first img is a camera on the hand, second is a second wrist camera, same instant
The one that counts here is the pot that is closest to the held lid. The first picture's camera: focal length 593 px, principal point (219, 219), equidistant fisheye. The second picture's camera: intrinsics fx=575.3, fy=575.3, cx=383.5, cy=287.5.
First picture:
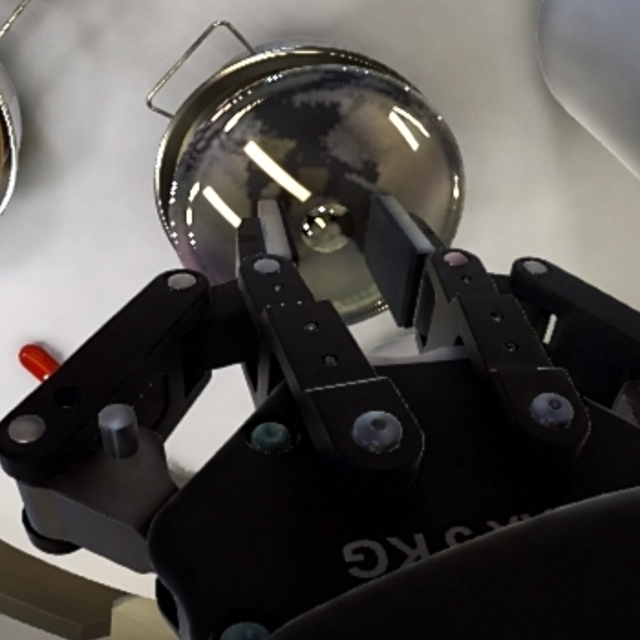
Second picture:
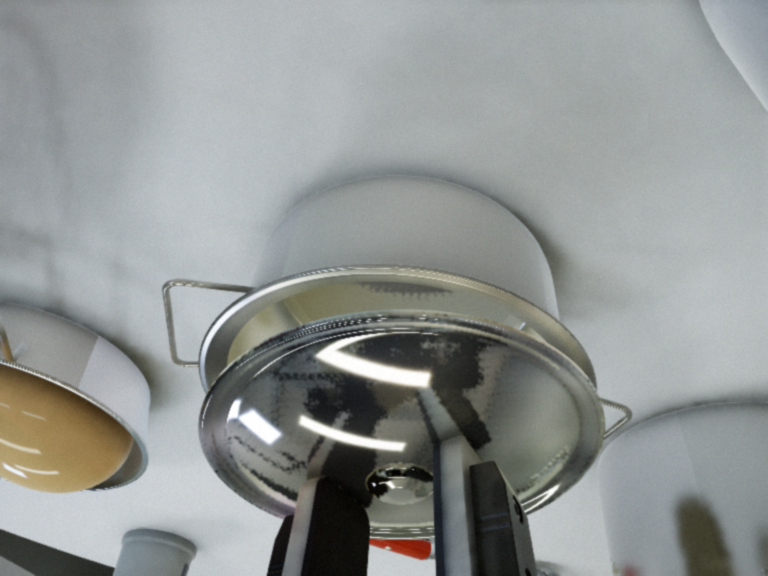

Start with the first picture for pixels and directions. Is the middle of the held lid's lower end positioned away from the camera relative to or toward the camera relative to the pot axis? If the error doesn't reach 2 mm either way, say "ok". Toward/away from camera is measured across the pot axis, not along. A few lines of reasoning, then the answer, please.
The first picture: leading end at (322, 212), pot at (306, 194)
The second picture: leading end at (400, 447), pot at (393, 402)
Let g be the gap along the axis, d the offset away from the first picture's camera, and s the offset to the right in the first picture
s ≈ 4.3 mm
In the first picture it looks 6.0 mm out along the axis: 0.49 g + 0.87 d - 0.02 s = 6.0
In the second picture it looks 10.2 mm out along the axis: 0.85 g + 0.4 d - 0.34 s = 10.2
Solving: g = 14.2 mm, d = -1.0 mm
=> ok

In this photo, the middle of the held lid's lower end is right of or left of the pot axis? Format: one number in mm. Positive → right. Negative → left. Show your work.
Leading end at (322, 212), pot at (306, 194)
Gap along the axis ≈ 14.3 mm
Pushed straight on, it lands at (319, 190)
Its miss has a component of 13.5 px right
Scale that way ≈ 3.1 px/mm
Offset = 13.5 / 3.1 = 4.4 mm
=> 4.4

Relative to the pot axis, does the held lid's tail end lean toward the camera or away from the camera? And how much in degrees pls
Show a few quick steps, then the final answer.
Leading end at (322, 212)
10 mm back along its center line: (328, 230)
If it were straight, that would be at (325, 230)
The difference has a component of 0.2 px toward the camera
At about 2.94 px/mm, that's 0.2 / 2.94 = 0.1 mm
Its tail end leans asin(0.1 / 10) = 1° that way, so its leading end points away from the camera
=> toward, 1°

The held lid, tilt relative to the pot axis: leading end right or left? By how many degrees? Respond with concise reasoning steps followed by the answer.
Leading end at (322, 212)
10 mm back along its center line: (328, 230)
If it were straight, that would be at (325, 230)
The difference has a component of 3.9 px right
At about 3.48 px/mm, that's 3.9 / 3.48 = 1.1 mm
Its tail end leans asin(1.1 / 10) = 6° that way, so its leading end points left
=> left, 6°
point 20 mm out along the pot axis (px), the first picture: (309, 227)
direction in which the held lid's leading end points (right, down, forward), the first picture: [-0.04, -0.50, 0.87]
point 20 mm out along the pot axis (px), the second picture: (386, 476)
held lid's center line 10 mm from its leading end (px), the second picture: (401, 487)
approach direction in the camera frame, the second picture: [0.09, -0.73, 0.68]
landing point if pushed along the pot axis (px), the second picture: (404, 395)
